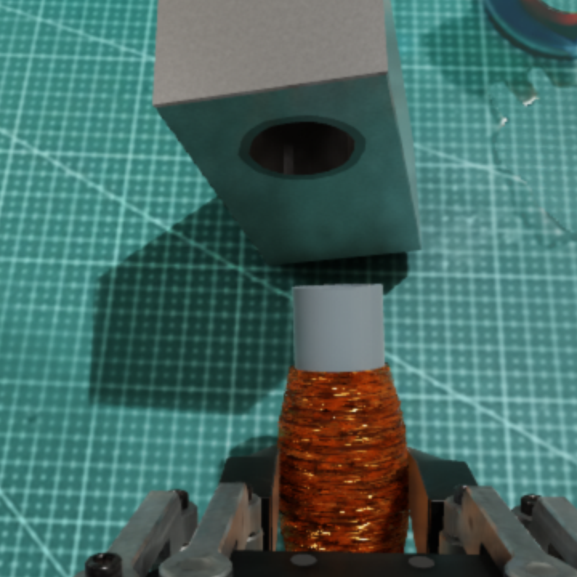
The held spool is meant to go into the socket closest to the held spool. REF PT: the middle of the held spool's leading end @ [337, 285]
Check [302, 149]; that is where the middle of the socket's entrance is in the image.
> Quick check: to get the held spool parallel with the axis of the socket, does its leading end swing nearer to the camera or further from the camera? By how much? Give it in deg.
21° further

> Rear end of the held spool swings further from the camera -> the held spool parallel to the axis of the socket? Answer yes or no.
no

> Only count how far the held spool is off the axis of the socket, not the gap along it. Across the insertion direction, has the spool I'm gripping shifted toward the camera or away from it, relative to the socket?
It has shifted away from the camera.

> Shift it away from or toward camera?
Toward
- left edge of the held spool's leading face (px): [292, 286]
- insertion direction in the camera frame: [-0.02, -0.94, 0.35]
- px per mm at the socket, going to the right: 3.6
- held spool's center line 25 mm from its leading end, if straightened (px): [340, 375]
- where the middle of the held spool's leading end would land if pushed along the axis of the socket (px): [332, 165]
